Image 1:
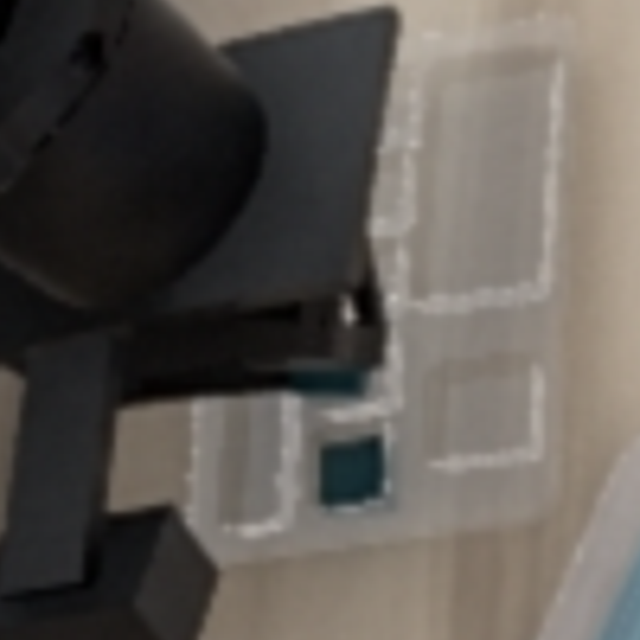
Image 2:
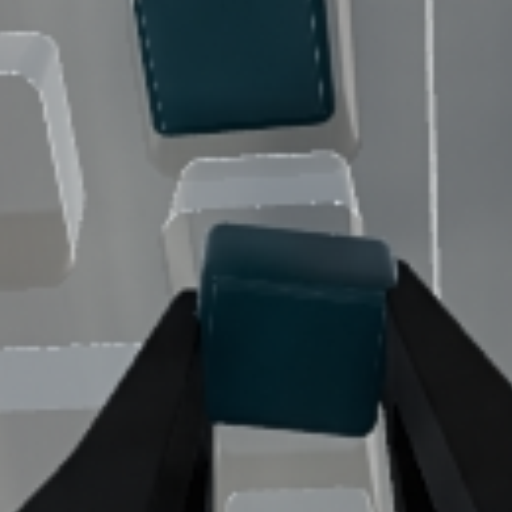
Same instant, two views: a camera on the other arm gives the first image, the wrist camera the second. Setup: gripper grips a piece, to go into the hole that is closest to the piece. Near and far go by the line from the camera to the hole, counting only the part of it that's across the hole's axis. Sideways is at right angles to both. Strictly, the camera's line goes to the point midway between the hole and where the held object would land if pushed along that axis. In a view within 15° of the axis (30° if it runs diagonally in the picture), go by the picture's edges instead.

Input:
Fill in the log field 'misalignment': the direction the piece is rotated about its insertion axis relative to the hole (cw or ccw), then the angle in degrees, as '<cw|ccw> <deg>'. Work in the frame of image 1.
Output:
cw 11

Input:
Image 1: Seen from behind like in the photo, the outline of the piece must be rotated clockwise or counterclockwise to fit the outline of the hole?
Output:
counterclockwise

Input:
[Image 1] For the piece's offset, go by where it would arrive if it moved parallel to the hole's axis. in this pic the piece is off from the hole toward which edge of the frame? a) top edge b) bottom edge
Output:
b

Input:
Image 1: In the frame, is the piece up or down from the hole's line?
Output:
It's down from the line in the frame.

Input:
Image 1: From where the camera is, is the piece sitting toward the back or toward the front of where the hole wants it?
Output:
back

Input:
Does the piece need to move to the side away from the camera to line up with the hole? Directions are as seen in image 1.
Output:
No
